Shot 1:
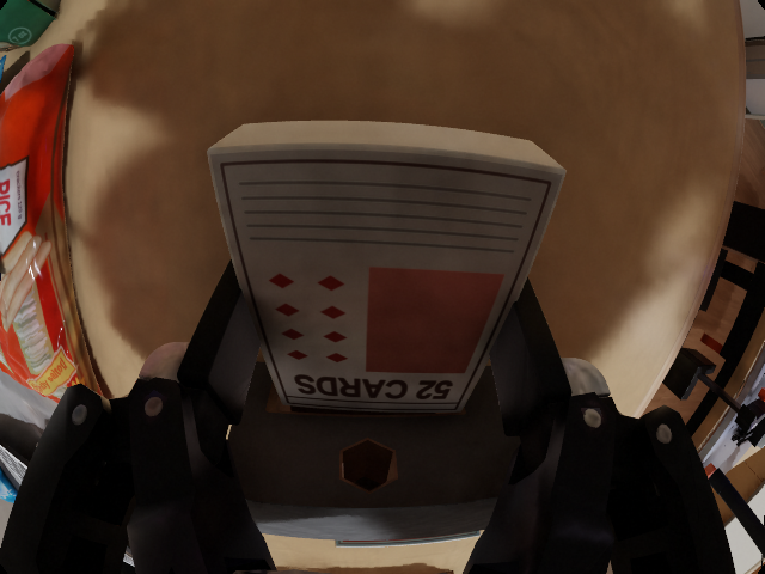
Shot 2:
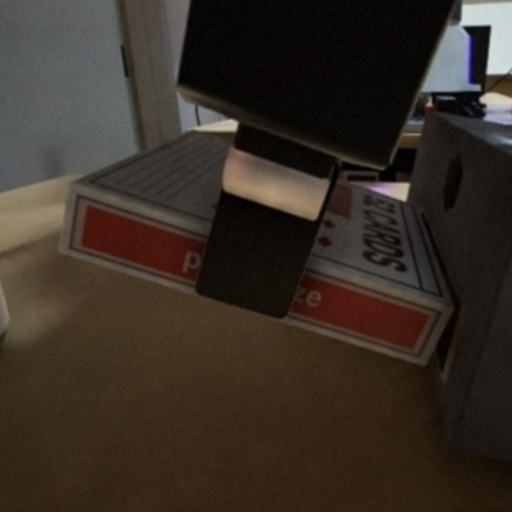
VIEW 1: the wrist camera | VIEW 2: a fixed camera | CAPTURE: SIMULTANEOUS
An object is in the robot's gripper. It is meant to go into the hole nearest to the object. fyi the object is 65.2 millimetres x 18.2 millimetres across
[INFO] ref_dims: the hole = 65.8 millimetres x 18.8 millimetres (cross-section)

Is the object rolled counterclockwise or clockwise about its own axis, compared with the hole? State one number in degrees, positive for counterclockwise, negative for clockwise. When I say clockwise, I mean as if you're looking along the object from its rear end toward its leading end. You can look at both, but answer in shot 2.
-3
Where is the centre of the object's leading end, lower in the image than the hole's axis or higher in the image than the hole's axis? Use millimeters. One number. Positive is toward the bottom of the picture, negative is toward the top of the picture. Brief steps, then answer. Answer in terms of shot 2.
Leading end at (421, 268), hole at (429, 272)
Gap along the axis ≈ 2.3 mm
Pushed straight in, it lands at (428, 269)
Its miss has a component of 3.0 px toward the top of the picture
Scale that way ≈ 3.27 px/mm
Offset = 3.0 / 3.27 = 0.9 mm
Final answer: -0.9
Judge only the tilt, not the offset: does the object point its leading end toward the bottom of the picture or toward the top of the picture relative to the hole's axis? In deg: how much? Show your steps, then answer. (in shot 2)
Leading end at (421, 268)
50 mm back along its center line: (269, 217)
If it were straight, that would be at (265, 239)
The difference has a component of 21.7 px toward the top of the picture
At about 3.27 px/mm, that's 21.7 / 3.27 = 6.6 mm
Its rear end leans asin(6.6 / 50) = 8° that way, so its leading end points toward the bottom of the picture
Final answer: 8 degrees down
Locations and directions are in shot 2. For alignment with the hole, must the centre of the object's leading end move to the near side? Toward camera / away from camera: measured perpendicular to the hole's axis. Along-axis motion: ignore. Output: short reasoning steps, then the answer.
Shot 2: leading end at (421, 268), hole at (429, 272)
Shot 1: leading end at (372, 390), hole at (366, 394)
Let g be the gap along the axis, d the offset away from shot 2's camera, and s the offset downward in shot 2
s ≈ -0.9 mm
In shot 2 it looks 2.7 mm out along the axis: 0.97 g + 0.23 d = 2.7
In shot 1 it looks 2.2 mm across the axis (right is positive): 0.87 d - 0.49 s = 2.2
Solving: g = 2.3 mm, d = 2.0 mm
Final answer: yes
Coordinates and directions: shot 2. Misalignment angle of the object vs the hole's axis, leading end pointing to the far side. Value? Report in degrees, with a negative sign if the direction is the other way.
5
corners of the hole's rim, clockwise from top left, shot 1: (283, 372), (447, 375), (456, 412), (275, 410)
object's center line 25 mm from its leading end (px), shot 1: (375, 350)
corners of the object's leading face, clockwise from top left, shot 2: (418, 205), (456, 308), (425, 368), (401, 245)
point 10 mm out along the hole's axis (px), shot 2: (397, 266)
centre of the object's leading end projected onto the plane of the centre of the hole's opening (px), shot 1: (372, 394)
